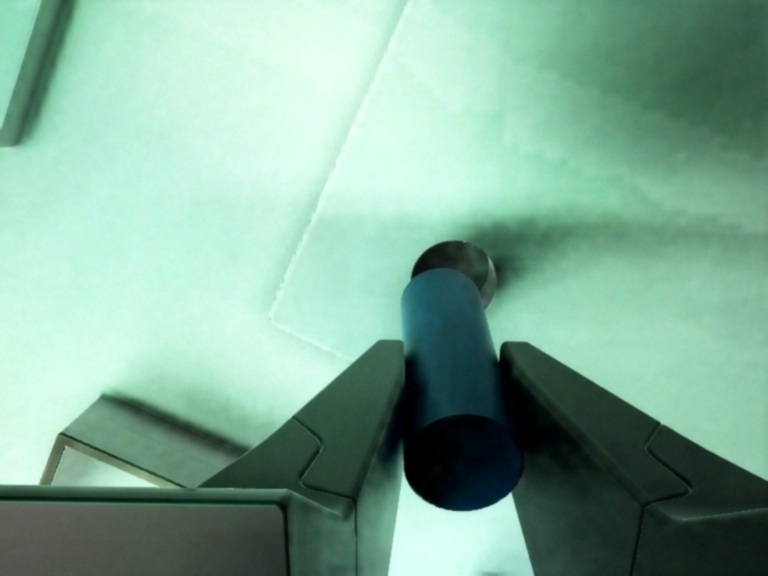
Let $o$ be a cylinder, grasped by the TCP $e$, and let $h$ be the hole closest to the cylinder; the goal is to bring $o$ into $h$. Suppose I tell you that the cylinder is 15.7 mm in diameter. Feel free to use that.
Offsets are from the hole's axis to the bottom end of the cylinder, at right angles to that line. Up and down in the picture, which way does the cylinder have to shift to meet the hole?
Up
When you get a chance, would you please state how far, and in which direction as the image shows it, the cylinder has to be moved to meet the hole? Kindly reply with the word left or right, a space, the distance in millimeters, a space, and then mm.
right 2.6 mm
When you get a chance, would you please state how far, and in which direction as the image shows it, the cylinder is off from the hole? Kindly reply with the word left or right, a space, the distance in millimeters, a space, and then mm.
left 2.6 mm
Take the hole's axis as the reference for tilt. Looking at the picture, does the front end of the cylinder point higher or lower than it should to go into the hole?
higher
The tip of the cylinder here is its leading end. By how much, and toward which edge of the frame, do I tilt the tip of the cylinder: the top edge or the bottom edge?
10° toward the bottom edge
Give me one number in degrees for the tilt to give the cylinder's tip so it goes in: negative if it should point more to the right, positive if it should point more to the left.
-2°
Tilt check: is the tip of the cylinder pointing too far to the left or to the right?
left
